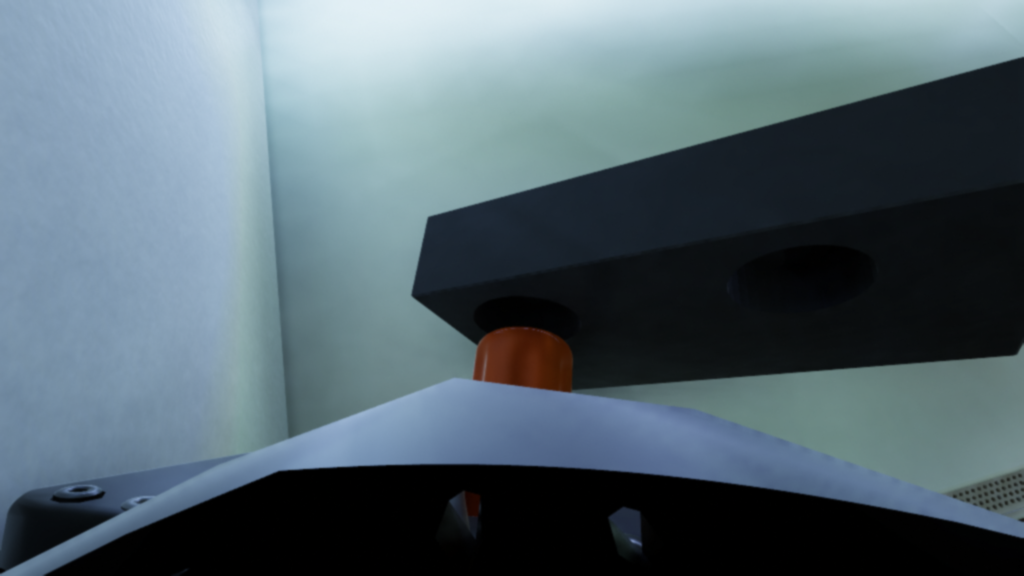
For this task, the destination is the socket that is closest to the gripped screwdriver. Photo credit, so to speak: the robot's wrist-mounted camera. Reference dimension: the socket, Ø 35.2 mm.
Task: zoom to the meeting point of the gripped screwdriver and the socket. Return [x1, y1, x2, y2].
[450, 230, 680, 460]
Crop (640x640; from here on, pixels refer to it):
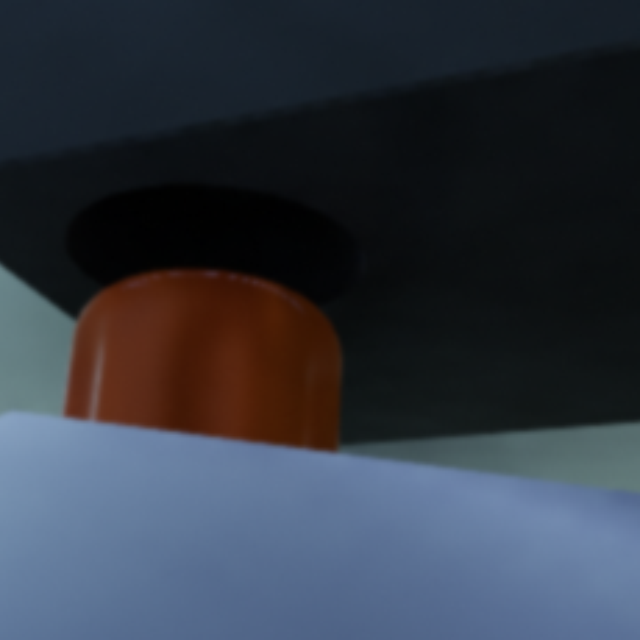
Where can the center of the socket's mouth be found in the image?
(214, 256)
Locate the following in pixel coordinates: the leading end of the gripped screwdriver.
(209, 312)
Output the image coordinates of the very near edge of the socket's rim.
(220, 185)
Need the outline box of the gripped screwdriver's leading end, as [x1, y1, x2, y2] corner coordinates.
[90, 259, 329, 358]
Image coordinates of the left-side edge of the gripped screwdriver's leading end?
(89, 302)
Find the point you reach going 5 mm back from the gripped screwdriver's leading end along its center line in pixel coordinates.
(206, 353)
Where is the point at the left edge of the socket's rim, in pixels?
(64, 242)
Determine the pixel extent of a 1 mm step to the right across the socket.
8.6
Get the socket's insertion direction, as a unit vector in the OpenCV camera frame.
[0.10, -0.87, 0.48]
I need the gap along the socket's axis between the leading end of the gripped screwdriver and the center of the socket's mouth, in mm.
7
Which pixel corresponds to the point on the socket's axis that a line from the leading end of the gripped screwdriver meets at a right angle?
(208, 310)
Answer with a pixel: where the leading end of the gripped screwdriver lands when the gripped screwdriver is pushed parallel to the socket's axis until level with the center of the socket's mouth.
(214, 258)
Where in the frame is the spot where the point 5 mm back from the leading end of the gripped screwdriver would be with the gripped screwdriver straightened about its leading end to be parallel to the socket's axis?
(205, 353)
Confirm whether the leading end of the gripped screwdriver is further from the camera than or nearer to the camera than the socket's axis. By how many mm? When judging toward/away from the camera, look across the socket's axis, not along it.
0 mm
